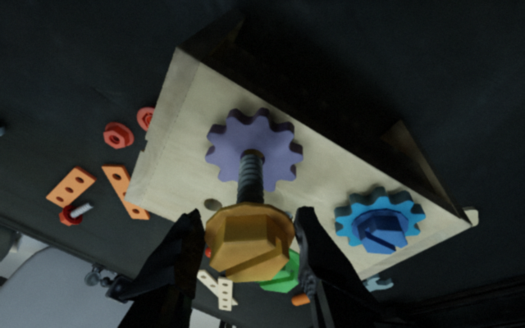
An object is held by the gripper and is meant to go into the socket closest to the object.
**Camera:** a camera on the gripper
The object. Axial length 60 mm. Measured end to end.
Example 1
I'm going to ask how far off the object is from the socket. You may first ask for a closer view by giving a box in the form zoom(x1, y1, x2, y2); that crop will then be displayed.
zoom(190, 120, 300, 230)
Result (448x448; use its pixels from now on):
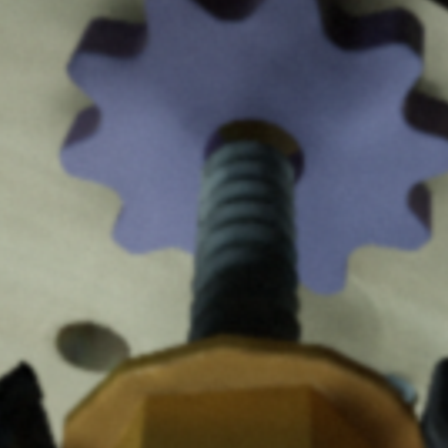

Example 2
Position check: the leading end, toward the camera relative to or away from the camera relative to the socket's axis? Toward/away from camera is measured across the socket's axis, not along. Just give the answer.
toward

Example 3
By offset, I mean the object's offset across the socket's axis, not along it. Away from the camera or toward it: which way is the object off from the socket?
toward

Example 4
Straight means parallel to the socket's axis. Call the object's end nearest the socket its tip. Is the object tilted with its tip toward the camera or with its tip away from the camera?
It's tilted 4° with its tip away from the camera.

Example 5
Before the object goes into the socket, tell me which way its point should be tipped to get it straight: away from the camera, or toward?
Toward
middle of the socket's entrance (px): (254, 160)
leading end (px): (251, 169)
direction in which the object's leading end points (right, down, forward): [-0.03, -0.60, 0.80]
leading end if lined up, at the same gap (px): (249, 179)
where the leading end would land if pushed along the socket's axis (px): (255, 150)
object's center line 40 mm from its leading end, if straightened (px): (195, 419)
